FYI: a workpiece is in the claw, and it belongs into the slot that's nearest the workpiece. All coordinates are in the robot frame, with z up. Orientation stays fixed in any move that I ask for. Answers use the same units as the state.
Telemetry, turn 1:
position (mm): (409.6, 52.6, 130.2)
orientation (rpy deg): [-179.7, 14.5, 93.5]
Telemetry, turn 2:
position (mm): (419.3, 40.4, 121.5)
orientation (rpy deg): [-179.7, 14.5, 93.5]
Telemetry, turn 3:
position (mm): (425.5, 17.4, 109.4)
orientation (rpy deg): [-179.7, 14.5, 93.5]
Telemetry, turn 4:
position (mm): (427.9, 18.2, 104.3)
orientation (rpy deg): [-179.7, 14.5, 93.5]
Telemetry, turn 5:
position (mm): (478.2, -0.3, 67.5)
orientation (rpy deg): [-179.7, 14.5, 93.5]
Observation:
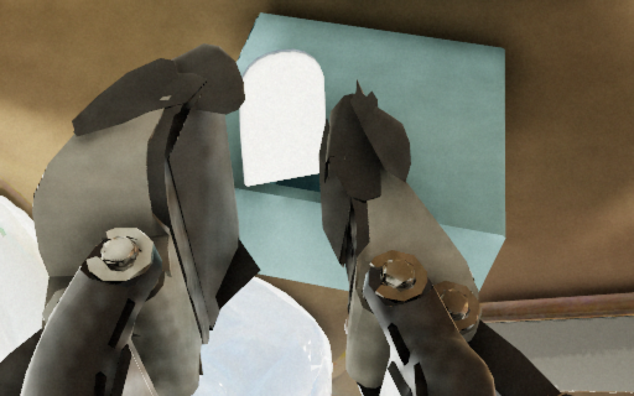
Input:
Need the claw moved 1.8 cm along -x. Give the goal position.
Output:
(460.2, -0.3, 67.5)
